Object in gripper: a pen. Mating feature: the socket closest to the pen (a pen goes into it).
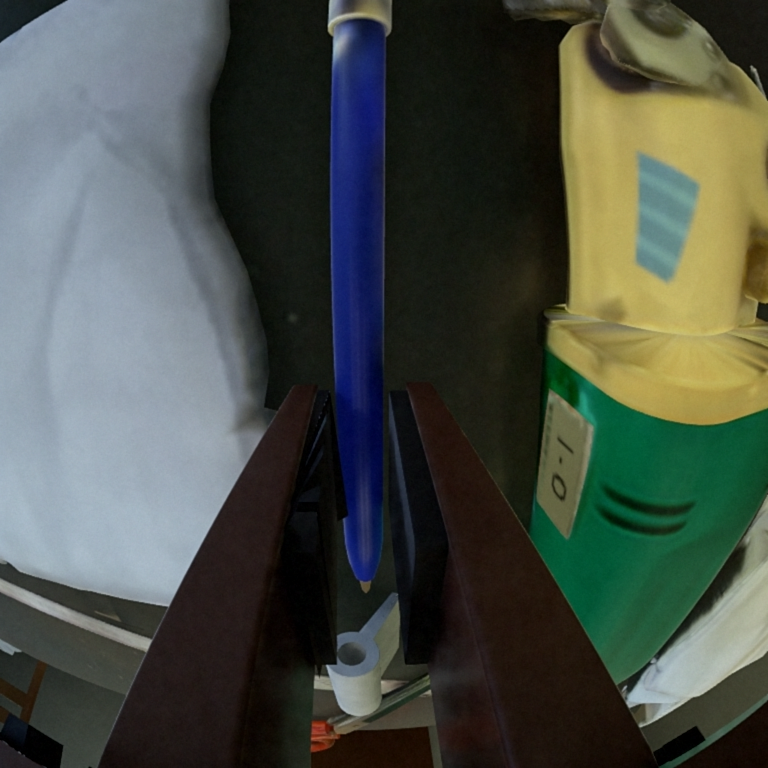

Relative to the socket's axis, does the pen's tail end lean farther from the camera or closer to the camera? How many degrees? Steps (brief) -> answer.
Leading end at (366, 593)
50 mm back along its center line: (359, 419)
If it were straight, that would be at (356, 419)
The difference has a component of 0.3 px closer to the camera
At about 2.62 px/mm, that's 0.3 / 2.62 = 0.1 mm
Its tail end leans asin(0.1 / 50) = 0° that way
=> 0 deg
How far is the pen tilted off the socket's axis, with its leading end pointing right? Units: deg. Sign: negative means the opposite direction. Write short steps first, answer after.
Leading end at (366, 593)
50 mm back along its center line: (359, 419)
If it were straight, that would be at (356, 419)
The difference has a component of 3.7 px right
At about 5.66 px/mm, that's 3.7 / 5.66 = 0.7 mm
Its tail end leans asin(0.7 / 50) = 1° that way, so its leading end points left
=> -1
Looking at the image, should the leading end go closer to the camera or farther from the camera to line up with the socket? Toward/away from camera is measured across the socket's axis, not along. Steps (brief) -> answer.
Leading end at (366, 593), socket at (351, 653)
Gap along the axis ≈ 31.2 mm
Pushed straight in, it lands at (370, 648)
Its miss has a component of 3.1 px farther from the camera
Scale that way ≈ 2.67 px/mm
Offset = 3.1 / 2.67 = 1.2 mm
=> Closer
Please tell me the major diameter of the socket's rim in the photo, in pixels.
29
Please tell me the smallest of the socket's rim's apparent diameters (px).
24
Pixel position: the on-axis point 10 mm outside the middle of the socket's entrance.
(349, 638)
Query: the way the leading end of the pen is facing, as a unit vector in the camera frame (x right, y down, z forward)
[0.00, 0.93, 0.38]
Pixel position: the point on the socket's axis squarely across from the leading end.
(343, 598)
